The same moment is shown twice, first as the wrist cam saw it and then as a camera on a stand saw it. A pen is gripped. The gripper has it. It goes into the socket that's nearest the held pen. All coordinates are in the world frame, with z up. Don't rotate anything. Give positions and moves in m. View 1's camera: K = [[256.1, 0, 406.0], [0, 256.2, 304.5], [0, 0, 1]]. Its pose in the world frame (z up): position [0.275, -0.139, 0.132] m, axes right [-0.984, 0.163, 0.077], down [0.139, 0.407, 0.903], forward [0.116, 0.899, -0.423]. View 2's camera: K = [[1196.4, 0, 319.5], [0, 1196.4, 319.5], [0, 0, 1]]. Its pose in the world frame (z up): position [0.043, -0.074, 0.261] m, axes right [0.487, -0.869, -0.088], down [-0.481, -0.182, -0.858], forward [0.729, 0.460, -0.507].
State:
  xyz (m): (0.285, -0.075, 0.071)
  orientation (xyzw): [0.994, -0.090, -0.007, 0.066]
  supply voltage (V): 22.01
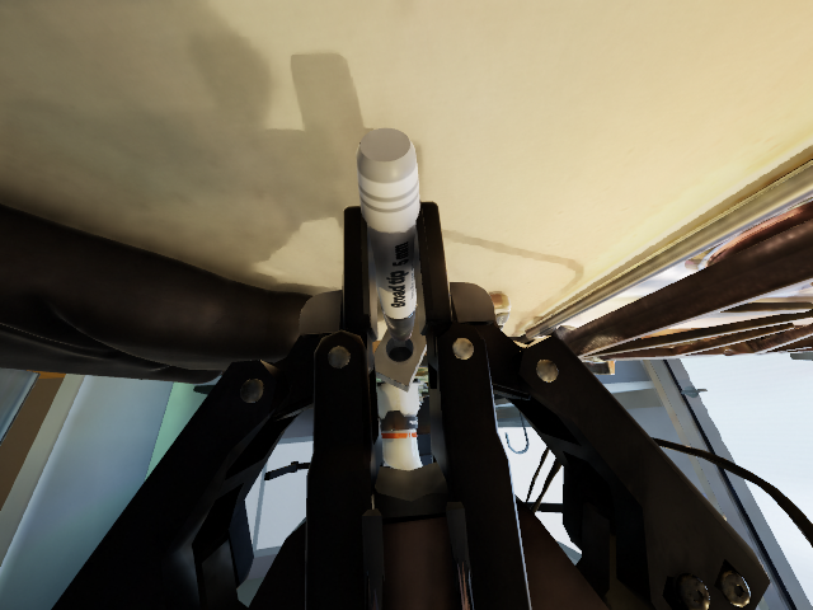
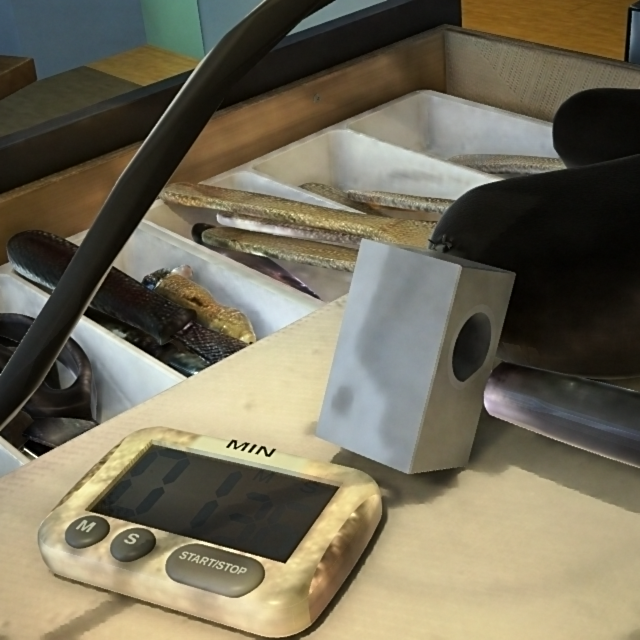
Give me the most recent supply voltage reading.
22.01 V

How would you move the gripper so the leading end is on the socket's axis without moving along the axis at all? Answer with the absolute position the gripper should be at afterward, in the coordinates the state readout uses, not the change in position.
(0.287, -0.075, 0.080)

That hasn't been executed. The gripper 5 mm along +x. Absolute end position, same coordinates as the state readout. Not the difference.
(0.290, -0.075, 0.071)
